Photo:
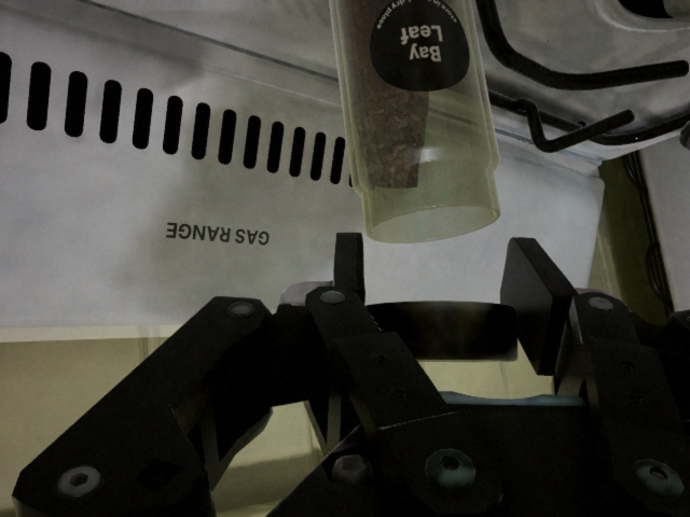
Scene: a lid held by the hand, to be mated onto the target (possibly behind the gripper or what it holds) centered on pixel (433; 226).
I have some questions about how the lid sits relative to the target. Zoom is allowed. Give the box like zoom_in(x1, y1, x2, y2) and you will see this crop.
zoom_in(290, 150, 570, 430)
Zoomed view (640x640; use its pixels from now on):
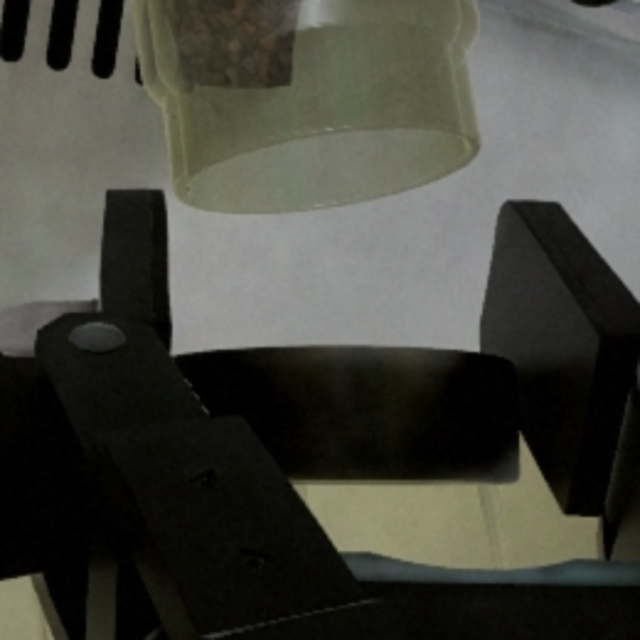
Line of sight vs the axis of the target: 76°
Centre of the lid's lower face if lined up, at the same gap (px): (354, 360)
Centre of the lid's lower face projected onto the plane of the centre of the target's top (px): (301, 180)
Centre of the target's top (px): (326, 175)
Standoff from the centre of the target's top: 23 mm
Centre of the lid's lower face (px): (328, 364)
